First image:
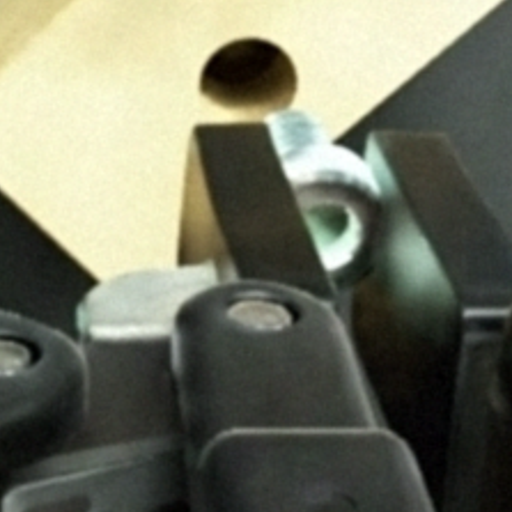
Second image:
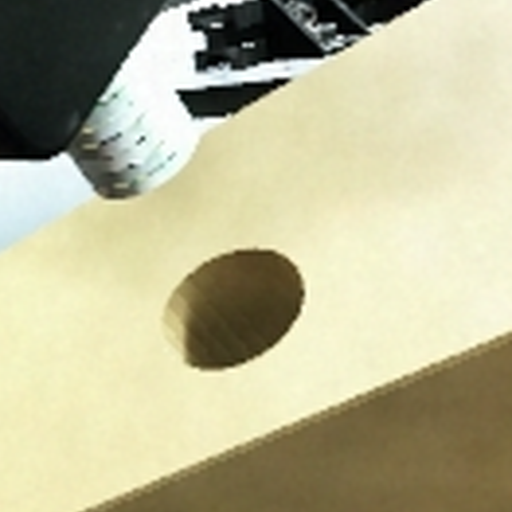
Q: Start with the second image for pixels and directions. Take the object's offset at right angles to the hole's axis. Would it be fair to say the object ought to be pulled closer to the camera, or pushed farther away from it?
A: pushed
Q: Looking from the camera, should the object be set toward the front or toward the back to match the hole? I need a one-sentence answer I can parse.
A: It should be set toward the back.
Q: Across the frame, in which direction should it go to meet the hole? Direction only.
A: left
